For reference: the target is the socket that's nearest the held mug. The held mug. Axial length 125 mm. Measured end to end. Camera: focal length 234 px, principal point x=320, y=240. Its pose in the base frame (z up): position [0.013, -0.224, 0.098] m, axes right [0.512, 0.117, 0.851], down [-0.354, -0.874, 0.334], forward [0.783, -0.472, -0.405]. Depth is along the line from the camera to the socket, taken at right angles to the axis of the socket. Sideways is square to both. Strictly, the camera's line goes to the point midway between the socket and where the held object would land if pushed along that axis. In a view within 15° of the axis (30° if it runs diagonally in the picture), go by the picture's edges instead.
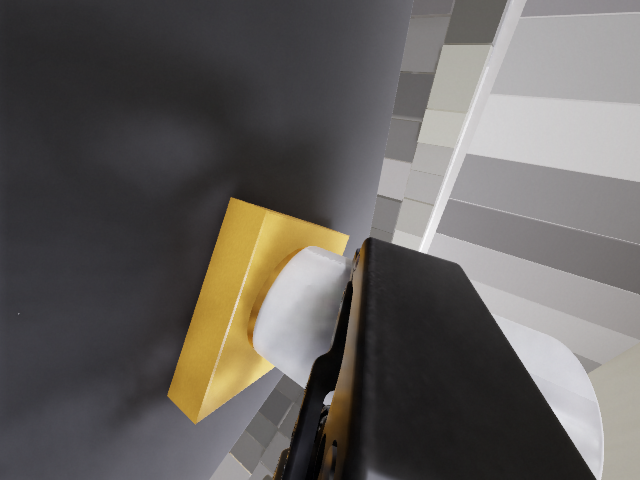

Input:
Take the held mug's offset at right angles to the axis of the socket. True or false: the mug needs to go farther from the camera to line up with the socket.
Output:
True

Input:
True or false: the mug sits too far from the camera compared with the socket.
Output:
False

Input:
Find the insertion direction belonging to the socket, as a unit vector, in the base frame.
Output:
[0.00, 0.00, -1.00]

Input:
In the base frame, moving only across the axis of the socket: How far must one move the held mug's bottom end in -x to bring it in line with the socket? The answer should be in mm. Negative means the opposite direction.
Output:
-9

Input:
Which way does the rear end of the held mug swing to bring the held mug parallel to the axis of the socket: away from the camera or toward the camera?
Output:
Toward

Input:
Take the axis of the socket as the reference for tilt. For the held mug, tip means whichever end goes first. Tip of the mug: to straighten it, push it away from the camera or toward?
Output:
Away

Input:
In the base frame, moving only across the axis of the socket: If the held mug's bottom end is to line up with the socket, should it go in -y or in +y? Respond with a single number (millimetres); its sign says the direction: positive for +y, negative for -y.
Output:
-11

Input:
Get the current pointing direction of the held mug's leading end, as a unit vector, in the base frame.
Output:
[-0.09, 0.10, -0.99]

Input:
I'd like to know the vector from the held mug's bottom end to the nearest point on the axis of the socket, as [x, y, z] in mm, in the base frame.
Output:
[8.9, -11.3, 0.0]
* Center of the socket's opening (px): x=289, y=297
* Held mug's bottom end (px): x=289, y=296
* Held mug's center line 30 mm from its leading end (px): x=332, y=319
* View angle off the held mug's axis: 72°
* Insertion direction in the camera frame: [-0.85, -0.33, 0.41]
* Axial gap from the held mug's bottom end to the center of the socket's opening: 6 mm
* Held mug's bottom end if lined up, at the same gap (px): x=296, y=301
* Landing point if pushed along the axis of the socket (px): x=281, y=291
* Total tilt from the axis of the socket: 7°
